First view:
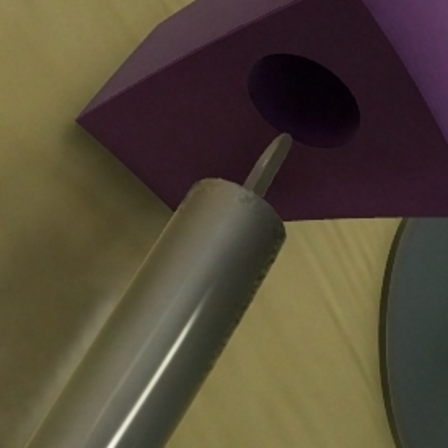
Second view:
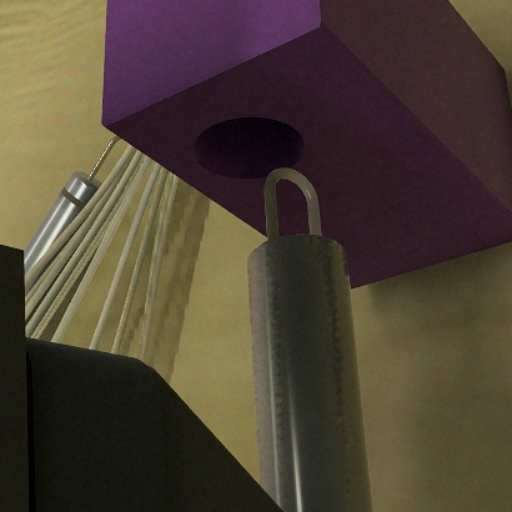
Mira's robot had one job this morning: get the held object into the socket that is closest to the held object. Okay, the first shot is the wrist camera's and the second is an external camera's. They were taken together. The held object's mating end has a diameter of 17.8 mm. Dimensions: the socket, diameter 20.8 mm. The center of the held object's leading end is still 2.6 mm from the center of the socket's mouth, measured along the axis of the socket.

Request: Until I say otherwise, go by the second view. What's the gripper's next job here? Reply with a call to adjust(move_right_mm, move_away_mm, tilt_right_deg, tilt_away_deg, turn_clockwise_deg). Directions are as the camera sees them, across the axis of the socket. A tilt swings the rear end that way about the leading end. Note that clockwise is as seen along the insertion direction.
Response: adjust(-7.4, -3.5, -1, 1, 0)
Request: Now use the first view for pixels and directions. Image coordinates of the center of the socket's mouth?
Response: (302, 103)
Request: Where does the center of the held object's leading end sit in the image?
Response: (282, 138)
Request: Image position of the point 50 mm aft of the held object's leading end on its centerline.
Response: (141, 374)
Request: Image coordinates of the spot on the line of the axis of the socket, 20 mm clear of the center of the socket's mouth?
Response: (253, 183)
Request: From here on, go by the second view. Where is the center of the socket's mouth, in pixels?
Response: (248, 149)
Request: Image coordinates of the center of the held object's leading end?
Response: (289, 169)
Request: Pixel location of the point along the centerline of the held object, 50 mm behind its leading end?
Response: (309, 426)
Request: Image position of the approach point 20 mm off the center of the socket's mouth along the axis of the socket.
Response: (251, 244)
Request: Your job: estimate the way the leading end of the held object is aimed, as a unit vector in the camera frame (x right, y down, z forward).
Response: [-0.01, -0.88, 0.47]
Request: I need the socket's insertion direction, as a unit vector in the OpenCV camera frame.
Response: [0.01, -0.89, 0.46]
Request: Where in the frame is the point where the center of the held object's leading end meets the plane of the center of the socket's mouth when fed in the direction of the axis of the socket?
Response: (288, 157)
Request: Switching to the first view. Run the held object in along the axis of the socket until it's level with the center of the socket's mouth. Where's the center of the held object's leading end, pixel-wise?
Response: (288, 129)
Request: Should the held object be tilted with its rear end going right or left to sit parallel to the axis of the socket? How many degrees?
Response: left, 1°
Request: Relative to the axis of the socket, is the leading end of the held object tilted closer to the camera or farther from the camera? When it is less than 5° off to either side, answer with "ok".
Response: ok
